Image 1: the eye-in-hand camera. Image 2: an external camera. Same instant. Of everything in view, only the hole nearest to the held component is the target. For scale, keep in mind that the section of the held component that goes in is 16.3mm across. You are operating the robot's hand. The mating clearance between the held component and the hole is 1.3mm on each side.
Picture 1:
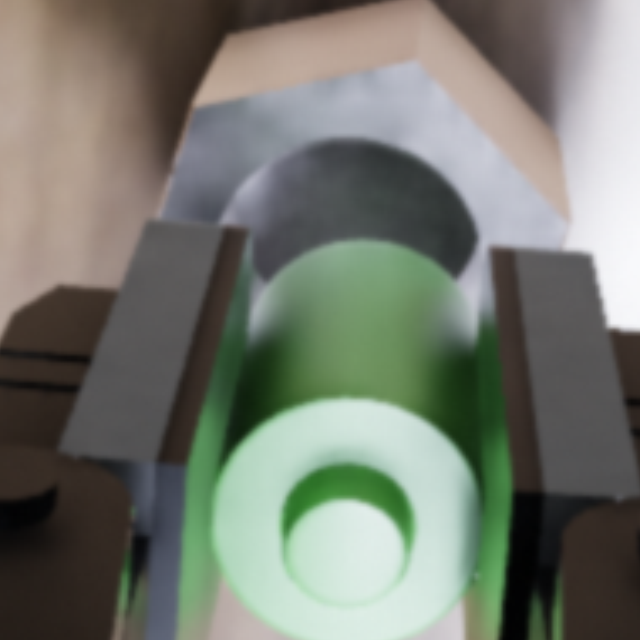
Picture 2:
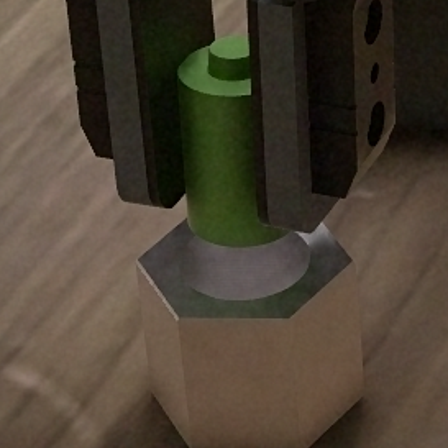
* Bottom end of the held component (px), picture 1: [364, 348]
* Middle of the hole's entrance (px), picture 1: [347, 269]
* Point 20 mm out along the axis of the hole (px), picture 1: [331, 364]
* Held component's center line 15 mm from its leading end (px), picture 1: [355, 450]
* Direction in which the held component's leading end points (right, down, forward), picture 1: [0.03, -0.22, 0.98]
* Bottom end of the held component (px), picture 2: [243, 219]
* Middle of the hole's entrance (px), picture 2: [244, 259]
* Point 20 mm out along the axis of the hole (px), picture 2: [233, 145]
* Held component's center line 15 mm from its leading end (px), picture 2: [238, 128]
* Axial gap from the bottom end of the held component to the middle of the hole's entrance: 3.9 mm
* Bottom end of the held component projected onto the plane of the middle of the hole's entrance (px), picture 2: [245, 240]
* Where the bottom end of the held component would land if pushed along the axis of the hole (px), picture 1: [366, 330]
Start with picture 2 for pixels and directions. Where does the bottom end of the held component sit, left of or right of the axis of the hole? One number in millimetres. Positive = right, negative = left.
+0.4
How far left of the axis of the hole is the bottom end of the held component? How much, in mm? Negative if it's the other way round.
-0.4
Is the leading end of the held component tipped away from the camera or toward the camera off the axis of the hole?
Toward
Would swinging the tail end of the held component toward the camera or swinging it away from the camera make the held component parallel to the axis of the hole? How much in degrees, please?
Toward, 5.5 deg
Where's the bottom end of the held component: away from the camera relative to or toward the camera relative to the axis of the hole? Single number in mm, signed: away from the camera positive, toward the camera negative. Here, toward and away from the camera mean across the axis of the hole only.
+4.6
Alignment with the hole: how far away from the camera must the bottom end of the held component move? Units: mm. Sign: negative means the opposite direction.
-4.6
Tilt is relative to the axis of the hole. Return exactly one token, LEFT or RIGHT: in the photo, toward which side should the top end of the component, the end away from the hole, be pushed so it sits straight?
LEFT
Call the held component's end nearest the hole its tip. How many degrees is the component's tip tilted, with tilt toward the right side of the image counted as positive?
-1.9°
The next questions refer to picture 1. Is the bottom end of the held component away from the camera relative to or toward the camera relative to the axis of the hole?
Away
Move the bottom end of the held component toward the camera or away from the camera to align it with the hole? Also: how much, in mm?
Toward, 4.1 mm
